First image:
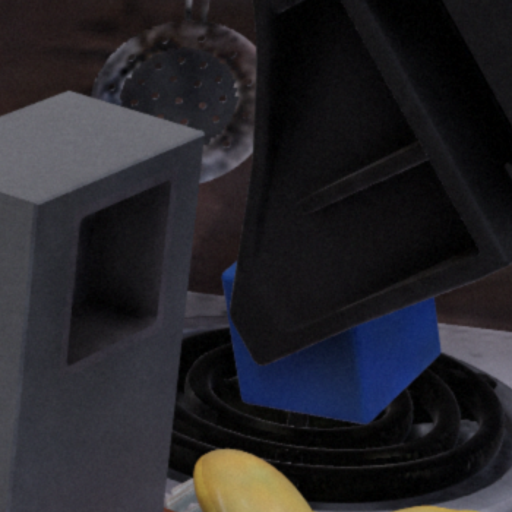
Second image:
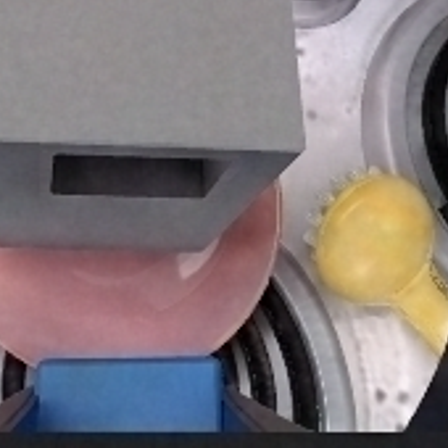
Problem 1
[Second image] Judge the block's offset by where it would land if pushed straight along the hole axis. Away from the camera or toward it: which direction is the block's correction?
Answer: Away from the camera.

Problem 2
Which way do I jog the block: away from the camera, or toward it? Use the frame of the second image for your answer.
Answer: away

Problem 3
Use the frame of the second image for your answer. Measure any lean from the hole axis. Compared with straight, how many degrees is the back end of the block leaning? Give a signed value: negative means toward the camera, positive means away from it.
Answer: -9°

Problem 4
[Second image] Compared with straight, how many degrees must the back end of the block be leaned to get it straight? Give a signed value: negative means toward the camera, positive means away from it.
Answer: +9°
